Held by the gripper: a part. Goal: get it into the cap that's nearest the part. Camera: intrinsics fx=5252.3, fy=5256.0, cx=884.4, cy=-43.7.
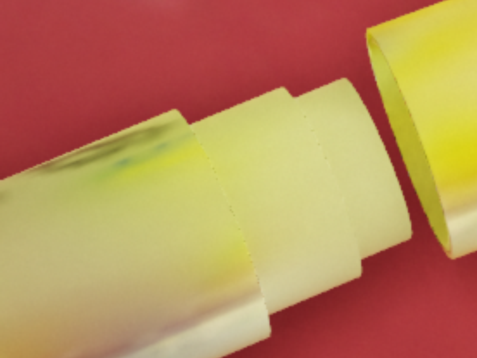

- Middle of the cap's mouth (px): (409, 144)
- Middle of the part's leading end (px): (376, 158)
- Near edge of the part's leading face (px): (387, 154)
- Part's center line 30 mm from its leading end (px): (93, 276)
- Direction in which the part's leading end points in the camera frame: [0.90, -0.37, 0.23]
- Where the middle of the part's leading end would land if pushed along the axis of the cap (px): (408, 146)
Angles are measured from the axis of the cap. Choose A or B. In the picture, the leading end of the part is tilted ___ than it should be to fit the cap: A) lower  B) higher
B
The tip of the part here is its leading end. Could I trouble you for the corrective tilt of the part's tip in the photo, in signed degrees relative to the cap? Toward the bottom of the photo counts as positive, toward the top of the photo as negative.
+2°
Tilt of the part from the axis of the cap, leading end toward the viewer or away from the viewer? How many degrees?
Away, 2 degrees
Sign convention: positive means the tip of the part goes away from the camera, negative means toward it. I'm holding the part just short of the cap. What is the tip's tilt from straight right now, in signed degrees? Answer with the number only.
2
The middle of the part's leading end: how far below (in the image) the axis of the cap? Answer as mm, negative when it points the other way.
0.2
